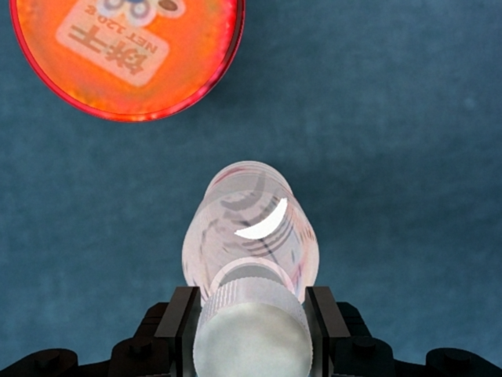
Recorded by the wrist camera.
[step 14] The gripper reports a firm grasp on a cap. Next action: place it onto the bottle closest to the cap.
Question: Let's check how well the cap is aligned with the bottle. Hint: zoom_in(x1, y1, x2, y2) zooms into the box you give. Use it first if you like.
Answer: zoom_in(120, 127, 370, 377)
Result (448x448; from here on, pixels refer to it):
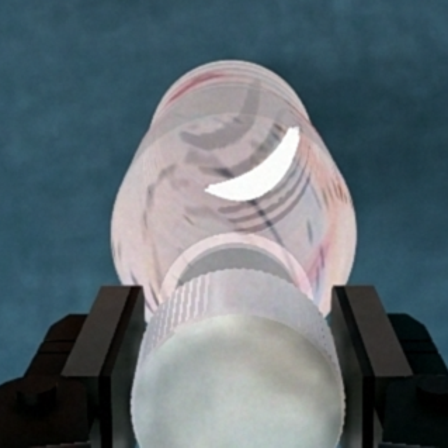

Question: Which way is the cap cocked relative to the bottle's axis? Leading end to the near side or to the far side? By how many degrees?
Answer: near side, 1 degree

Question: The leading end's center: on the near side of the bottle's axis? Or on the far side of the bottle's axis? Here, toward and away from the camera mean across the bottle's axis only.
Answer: near side

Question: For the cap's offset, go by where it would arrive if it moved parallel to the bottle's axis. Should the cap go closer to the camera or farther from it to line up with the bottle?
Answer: Farther
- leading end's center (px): [237, 361]
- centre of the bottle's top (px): [236, 309]
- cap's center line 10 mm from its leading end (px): [238, 389]
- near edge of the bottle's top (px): [233, 232]
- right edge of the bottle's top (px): [314, 306]
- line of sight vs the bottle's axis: 21 degrees
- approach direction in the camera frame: [-0.01, -0.16, 0.99]

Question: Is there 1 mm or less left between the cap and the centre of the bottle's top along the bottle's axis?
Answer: no
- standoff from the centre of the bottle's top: 34 mm
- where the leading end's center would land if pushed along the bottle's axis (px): [235, 289]
